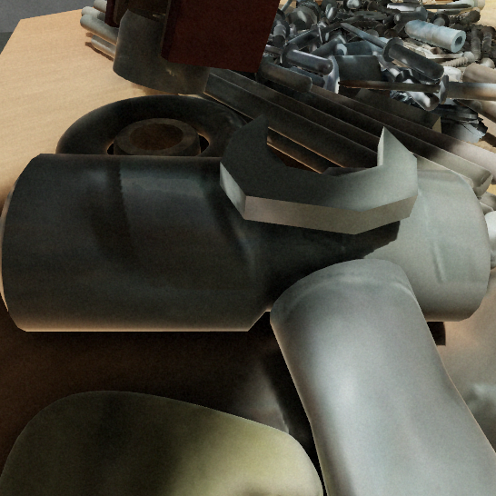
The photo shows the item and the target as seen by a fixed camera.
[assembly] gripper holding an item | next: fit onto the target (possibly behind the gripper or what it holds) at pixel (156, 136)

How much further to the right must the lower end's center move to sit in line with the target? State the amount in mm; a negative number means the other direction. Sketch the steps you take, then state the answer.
Lower end at (159, 78), target at (156, 136)
Gap along the axis ≈ 15.3 mm
Pushed straight on, it lands at (164, 133)
Its miss has a component of 7.7 px to the right
Scale that way ≈ 3.9 px/mm
Offset = 7.7 / 3.9 = 2.0 mm
Final answer: -2.0
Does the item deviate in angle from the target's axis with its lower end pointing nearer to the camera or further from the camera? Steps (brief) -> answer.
If it were straight, the item would be seen about 68° from end-on
It's seen about 76° from end-on
Its tail end leans 76 - 68 = 8° further from the camera, so its lower end points nearer to the camera
Final answer: Nearer
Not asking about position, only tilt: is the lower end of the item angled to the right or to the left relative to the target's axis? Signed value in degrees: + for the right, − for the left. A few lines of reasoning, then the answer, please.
Lower end at (159, 78)
10 mm back along its center line: (168, 37)
If it were straight, that would be at (156, 37)
The difference has a component of 12.1 px to the right
At about 4.34 px/mm, that's 12.1 / 4.34 = 2.8 mm
Its tail end leans asin(2.8 / 10) = 16° that way, so its lower end points to the left
Final answer: -16
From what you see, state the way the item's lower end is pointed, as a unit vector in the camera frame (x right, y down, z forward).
[-0.27, 0.90, 0.35]
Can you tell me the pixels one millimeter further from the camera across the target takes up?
1.9
